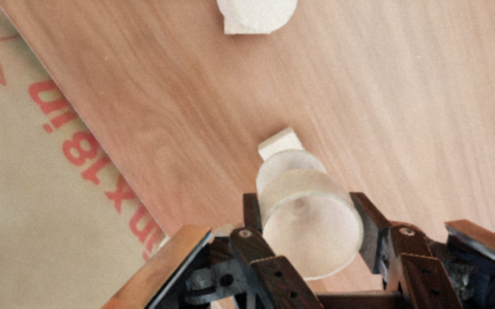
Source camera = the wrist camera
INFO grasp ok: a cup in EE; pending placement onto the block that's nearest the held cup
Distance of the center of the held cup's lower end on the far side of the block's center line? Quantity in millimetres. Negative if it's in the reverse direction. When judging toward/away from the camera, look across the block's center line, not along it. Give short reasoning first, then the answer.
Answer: Leading end at (291, 180), block at (284, 157)
Gap along the axis ≈ 46.5 mm
Pushed straight on, it lands at (283, 152)
Its miss has a component of 5.9 px to the near side
Scale that way ≈ 1.27 px/mm
Offset = 5.9 / 1.27 = 4.6 mm
Final answer: -4.6

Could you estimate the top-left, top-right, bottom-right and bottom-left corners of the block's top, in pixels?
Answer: (257, 151), (292, 131), (312, 163), (277, 182)

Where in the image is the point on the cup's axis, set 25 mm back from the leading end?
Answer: (298, 201)

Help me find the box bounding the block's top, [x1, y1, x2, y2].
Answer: [257, 131, 312, 182]

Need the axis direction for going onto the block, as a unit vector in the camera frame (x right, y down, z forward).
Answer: [0.00, -0.37, 0.93]

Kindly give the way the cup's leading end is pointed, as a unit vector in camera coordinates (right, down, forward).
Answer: [-0.03, -0.37, 0.93]

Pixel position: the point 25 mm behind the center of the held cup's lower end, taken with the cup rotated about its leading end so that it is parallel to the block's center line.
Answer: (297, 201)

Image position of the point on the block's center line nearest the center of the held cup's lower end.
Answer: (293, 187)

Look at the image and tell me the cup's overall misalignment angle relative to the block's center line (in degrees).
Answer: 2°
